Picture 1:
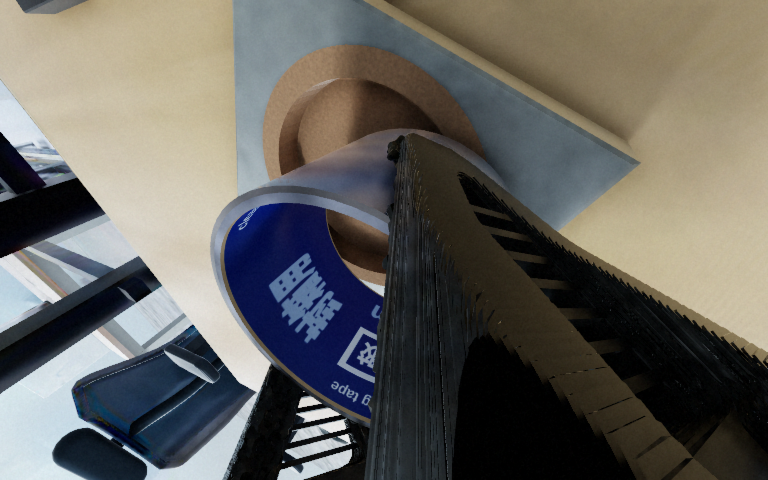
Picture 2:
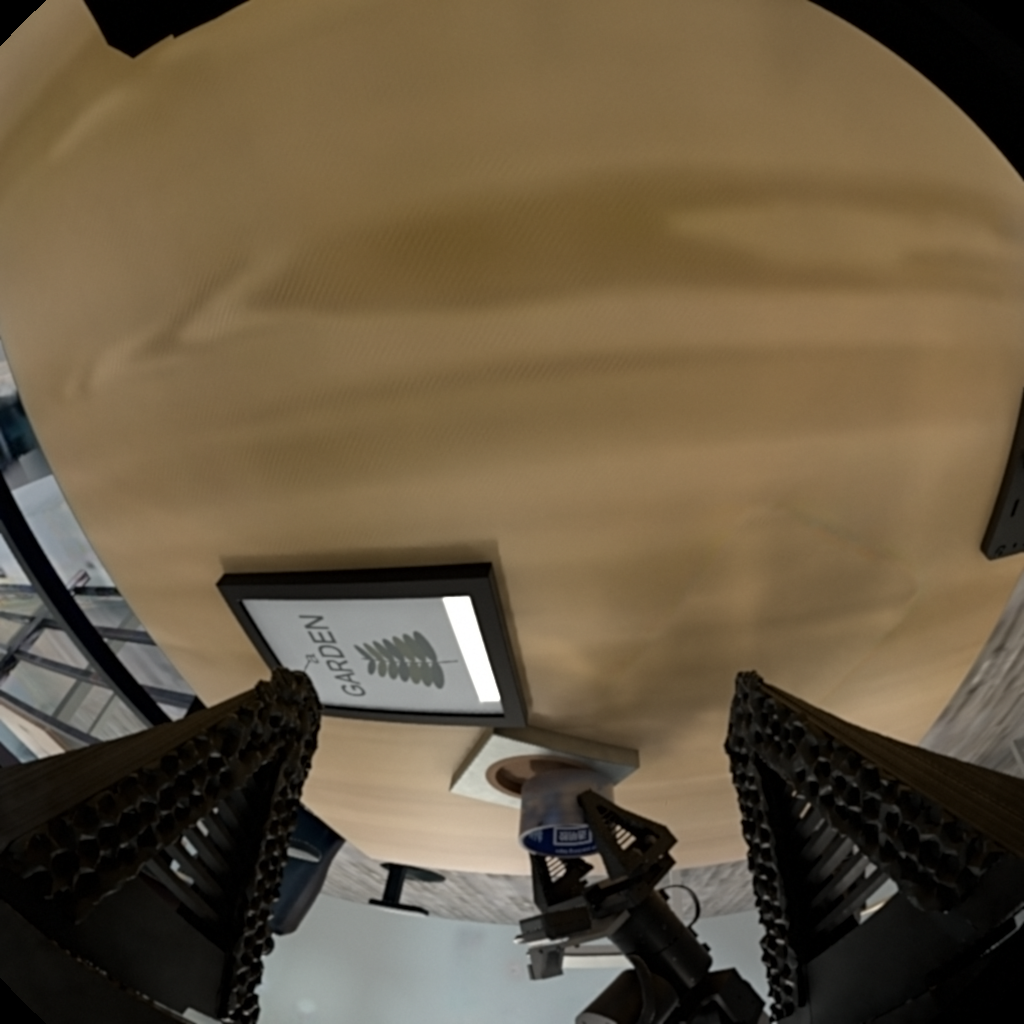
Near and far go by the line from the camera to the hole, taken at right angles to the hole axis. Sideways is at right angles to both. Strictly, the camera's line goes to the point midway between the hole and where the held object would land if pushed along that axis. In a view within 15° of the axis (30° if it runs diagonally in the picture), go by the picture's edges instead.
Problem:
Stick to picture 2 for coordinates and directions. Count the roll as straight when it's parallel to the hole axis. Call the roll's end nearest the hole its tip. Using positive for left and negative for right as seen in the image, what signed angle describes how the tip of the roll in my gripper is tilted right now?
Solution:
2°
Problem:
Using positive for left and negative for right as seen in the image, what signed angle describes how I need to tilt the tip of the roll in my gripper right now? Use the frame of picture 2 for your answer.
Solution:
-2°
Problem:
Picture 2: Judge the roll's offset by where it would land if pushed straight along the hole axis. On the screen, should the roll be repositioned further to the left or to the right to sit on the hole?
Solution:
It should be repositioned further to the left.
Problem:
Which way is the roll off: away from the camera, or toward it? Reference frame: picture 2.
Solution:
away
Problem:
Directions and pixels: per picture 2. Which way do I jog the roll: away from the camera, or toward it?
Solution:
toward
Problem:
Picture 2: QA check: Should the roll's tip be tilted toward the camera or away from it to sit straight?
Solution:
The tip should be tilted 4° toward the camera.
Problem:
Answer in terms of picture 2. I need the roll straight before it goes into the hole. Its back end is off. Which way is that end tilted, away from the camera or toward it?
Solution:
Toward the camera.
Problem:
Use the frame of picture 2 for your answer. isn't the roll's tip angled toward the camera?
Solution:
no
